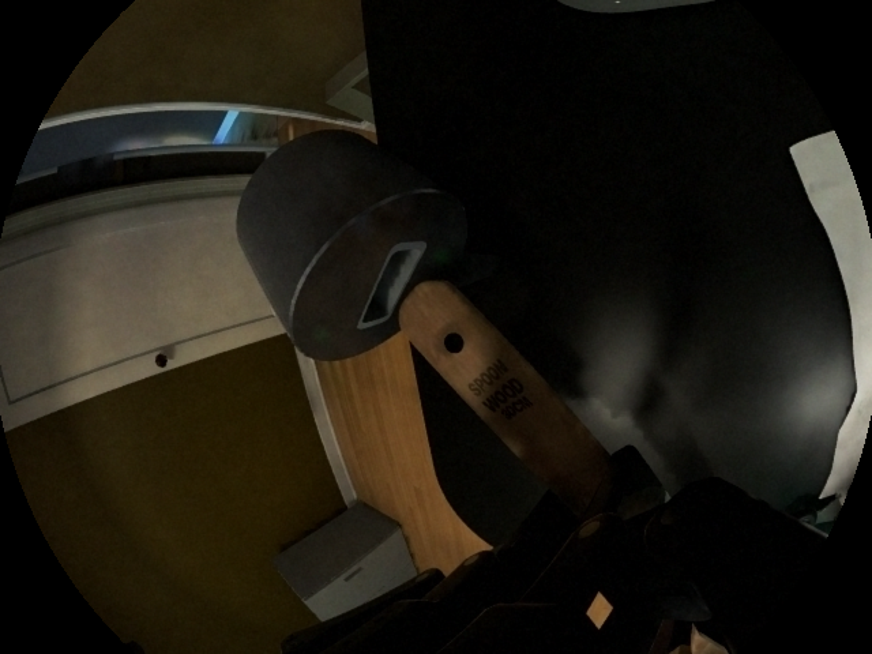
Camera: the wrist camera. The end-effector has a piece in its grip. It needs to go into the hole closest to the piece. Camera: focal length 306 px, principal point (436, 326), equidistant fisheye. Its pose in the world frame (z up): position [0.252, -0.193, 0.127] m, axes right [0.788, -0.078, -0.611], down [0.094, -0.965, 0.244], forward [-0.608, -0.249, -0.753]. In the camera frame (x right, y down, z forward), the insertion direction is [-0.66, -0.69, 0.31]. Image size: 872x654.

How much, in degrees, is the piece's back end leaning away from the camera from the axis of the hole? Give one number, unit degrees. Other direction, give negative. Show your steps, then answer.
If it were straight, the piece would be seen about 64° from end-on
It's seen about 70° from end-on
Its back end leans 70 - 64 = 6° further from the camera, so its leading end points nearer to the camera
Final answer: 6
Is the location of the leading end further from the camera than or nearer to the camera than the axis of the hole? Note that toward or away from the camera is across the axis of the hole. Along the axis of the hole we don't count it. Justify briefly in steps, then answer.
Leading end at (412, 293), hole at (390, 287)
Gap along the axis ≈ 0.7 mm
Pushed straight in, it lands at (411, 291)
Its miss has a component of 17.5 px further from the camera
Scale that way ≈ 1.53 px/mm
Offset = 17.5 / 1.53 = 11.4 mm
Final answer: further
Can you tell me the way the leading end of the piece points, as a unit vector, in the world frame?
[-0.72, 0.69, 0.07]
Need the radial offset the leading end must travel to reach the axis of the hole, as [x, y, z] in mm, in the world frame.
[2.6, 3.1, 11.3]
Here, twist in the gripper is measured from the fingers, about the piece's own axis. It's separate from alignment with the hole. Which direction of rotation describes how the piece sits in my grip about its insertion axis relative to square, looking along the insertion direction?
Clockwise
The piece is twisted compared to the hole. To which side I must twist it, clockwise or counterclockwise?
Counterclockwise
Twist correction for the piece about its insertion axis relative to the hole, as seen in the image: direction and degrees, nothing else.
counterclockwise 16°
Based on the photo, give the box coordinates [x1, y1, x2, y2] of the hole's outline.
[360, 248, 423, 324]
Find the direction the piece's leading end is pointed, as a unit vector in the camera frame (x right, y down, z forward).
[-0.66, -0.72, 0.21]
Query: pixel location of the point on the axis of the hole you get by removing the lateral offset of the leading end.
(391, 289)
